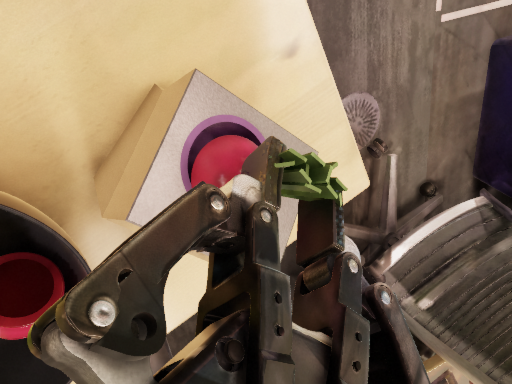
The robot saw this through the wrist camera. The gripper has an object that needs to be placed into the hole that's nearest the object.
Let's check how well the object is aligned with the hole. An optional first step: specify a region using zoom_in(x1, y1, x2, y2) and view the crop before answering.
zoom_in(50, 0, 340, 290)
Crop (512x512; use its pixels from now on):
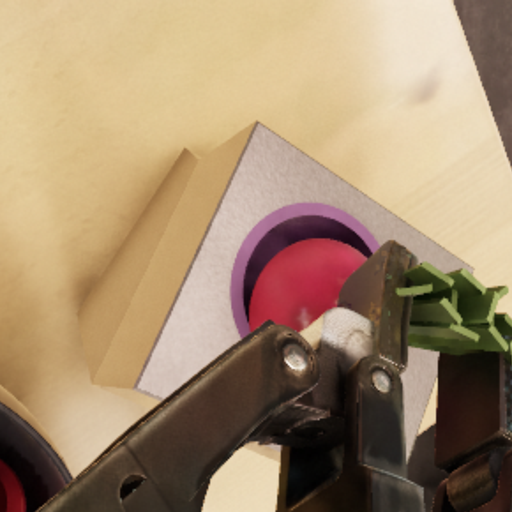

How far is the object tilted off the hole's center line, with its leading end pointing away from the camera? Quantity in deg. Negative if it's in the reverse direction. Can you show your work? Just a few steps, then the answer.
Leading end at (322, 318)
50 mm back along its center line: (416, 310)
If it were straight, that would be at (422, 307)
The difference has a component of 6.3 px closer to the camera
At about 3.23 px/mm, that's 6.3 / 3.23 = 2.0 mm
Its back end leans asin(2.0 / 50) = 2° that way, so its leading end points farther from the camera
Answer: 2

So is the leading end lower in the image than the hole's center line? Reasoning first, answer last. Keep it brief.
Leading end at (322, 318), hole at (318, 295)
Gap along the axis ≈ 0.9 mm
Pushed straight in, it lands at (321, 318)
Its miss has a component of 23.1 px down in the image
Scale that way ≈ 3.26 px/mm
Offset = 23.1 / 3.26 = 7.1 mm
Answer: yes

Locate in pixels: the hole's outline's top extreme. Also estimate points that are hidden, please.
(307, 214)

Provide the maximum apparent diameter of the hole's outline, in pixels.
162 px

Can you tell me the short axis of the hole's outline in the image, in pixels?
141 px

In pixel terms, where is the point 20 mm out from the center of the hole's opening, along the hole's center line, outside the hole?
(352, 290)
